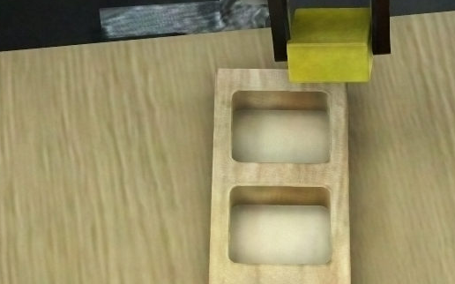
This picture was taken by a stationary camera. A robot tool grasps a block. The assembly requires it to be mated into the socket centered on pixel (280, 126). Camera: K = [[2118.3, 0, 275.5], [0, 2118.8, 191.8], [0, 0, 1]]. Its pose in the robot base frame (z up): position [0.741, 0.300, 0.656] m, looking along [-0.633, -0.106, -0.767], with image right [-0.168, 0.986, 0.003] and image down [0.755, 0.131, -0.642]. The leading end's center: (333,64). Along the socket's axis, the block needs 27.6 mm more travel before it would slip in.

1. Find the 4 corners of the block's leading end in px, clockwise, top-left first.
(298,46), (376,45), (369,83), (289,83)

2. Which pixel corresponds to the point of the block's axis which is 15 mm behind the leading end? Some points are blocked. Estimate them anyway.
(330,30)

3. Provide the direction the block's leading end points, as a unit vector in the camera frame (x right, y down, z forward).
[0.08, 0.85, 0.53]

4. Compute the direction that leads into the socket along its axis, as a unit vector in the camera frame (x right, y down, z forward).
[0.00, 0.64, 0.77]

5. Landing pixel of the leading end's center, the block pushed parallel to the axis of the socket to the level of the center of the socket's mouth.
(331,111)

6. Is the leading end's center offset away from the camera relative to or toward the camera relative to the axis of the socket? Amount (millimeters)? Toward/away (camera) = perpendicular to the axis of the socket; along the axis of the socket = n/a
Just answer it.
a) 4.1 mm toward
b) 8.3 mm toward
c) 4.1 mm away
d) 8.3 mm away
d

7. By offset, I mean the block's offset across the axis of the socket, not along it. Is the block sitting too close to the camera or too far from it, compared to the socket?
Too far

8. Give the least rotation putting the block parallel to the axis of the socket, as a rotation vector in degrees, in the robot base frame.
[-8, 17, 0]

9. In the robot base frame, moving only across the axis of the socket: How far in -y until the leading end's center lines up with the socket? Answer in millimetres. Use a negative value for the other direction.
19.0

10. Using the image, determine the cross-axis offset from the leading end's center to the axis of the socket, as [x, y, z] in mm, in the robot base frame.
[11.2, -19.0, 0.0]

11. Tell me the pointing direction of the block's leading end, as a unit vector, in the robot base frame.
[0.29, 0.13, -0.95]

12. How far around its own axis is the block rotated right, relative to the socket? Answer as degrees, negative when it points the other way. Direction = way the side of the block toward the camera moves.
-6

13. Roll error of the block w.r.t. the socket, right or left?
Left

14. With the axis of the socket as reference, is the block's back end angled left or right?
Left

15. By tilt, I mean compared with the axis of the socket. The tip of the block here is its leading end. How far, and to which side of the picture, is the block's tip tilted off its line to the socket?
5° to the right

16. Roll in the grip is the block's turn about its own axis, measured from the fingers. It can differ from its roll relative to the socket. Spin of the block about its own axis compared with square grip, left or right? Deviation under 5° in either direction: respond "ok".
Left

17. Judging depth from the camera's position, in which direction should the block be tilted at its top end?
Toward the camera's position

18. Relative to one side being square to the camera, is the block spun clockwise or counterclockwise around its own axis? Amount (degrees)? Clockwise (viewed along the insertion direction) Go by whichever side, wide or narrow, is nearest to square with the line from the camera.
Clockwise, 8°

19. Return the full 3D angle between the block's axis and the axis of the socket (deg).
19°
